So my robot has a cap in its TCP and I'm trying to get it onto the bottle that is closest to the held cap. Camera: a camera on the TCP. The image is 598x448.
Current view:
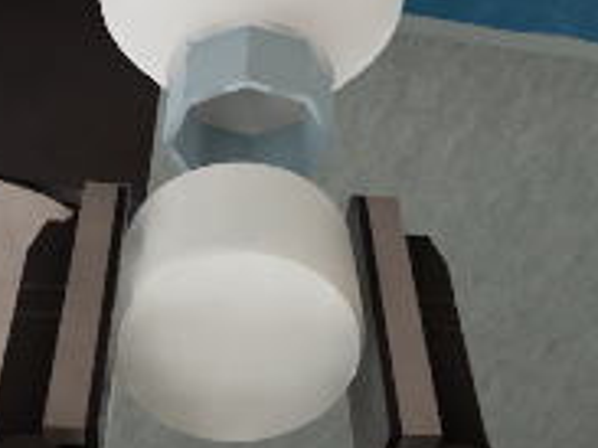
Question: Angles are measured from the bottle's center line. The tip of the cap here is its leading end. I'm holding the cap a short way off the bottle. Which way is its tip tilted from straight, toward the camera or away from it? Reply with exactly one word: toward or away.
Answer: away

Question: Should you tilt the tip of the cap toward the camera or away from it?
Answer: toward

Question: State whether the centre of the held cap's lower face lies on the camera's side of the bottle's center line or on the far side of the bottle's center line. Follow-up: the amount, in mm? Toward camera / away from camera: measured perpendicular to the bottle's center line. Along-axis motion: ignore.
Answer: 2.4 mm to the far side

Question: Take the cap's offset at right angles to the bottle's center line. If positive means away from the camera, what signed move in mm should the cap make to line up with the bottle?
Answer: -2.4 mm

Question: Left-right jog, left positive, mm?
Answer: -1.7 mm

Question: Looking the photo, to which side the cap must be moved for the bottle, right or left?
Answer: Right
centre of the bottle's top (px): (250, 143)
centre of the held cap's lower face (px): (237, 258)
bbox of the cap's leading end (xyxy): [122, 162, 350, 347]
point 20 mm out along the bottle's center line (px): (248, 243)
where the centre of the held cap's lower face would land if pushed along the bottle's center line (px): (240, 152)
